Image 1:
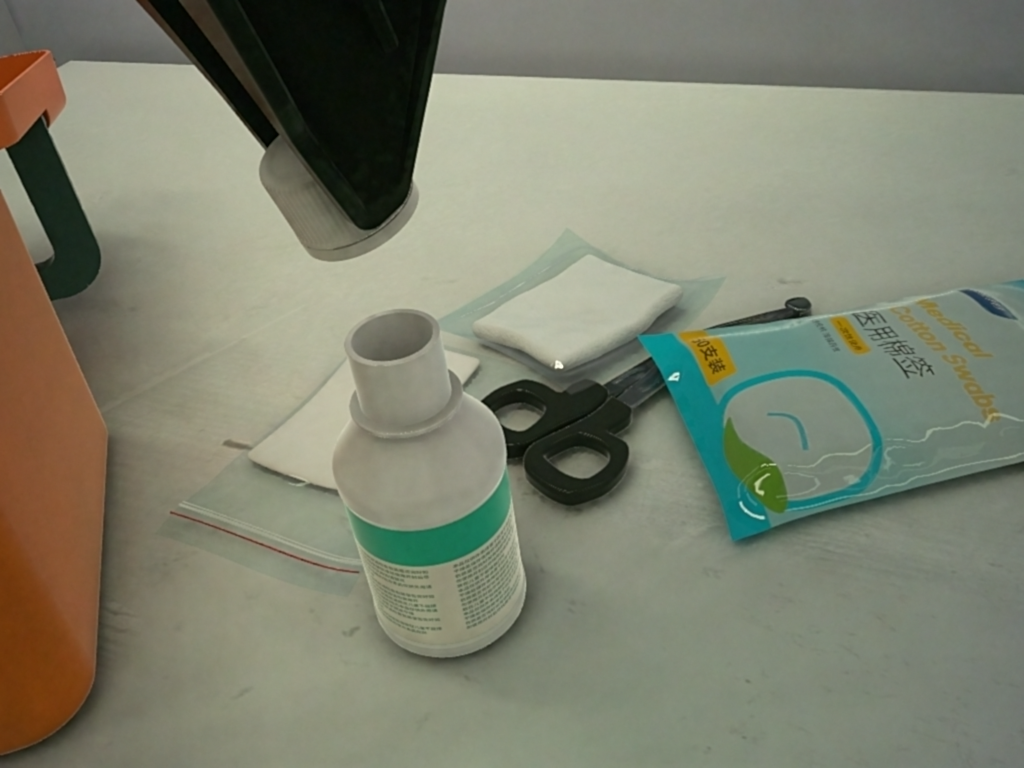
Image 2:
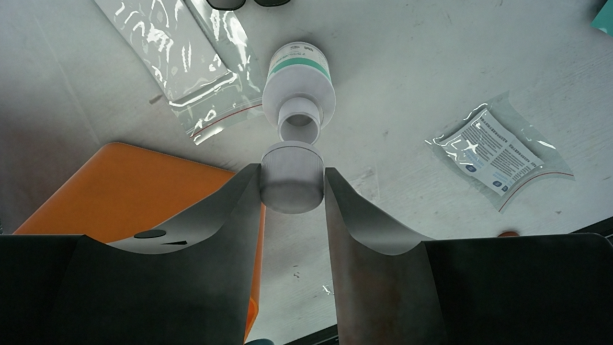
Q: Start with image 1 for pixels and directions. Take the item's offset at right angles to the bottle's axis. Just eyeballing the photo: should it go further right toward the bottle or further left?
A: It should go further right.
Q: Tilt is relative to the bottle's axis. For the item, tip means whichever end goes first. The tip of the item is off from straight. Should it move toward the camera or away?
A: toward
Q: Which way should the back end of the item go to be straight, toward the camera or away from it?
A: Away from the camera, by 5.9°.
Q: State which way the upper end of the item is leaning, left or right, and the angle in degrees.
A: Left, 16.1 degrees
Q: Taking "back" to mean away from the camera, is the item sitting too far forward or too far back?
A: too far back
